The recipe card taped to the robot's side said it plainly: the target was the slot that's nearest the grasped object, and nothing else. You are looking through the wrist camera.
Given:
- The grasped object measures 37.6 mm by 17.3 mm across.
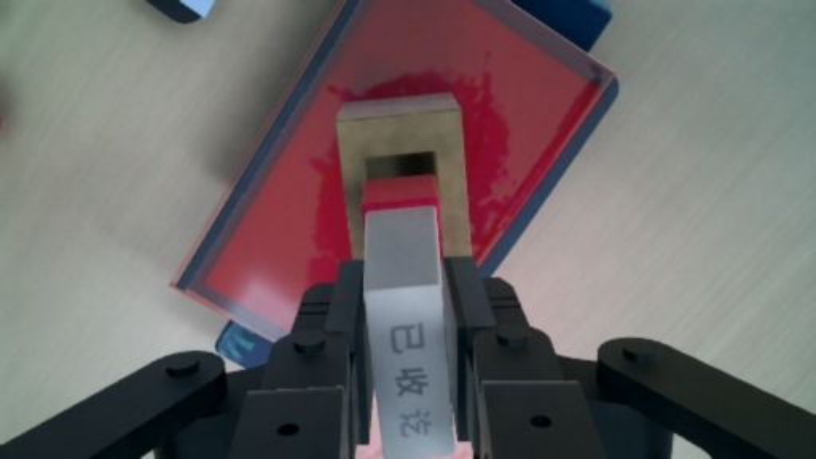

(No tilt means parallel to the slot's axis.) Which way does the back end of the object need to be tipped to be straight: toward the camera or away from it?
The back end needs to be tipped toward the camera.
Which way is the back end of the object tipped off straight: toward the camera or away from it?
The back end is tipped away from the camera.
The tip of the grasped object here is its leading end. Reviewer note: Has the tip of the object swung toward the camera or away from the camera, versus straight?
The tip has swung 2° toward the camera.
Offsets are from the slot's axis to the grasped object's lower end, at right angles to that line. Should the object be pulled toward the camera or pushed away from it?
pulled
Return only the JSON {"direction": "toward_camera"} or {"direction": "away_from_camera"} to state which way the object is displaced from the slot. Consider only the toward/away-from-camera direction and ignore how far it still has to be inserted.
{"direction": "away_from_camera"}
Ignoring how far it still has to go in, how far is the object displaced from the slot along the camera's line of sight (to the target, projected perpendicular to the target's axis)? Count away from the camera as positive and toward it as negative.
+4 mm
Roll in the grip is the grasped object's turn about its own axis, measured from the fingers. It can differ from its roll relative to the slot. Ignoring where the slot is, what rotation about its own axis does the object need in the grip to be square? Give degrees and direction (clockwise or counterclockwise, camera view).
4° clockwise
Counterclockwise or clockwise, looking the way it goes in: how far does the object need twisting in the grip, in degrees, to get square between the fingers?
clockwise, 4 degrees
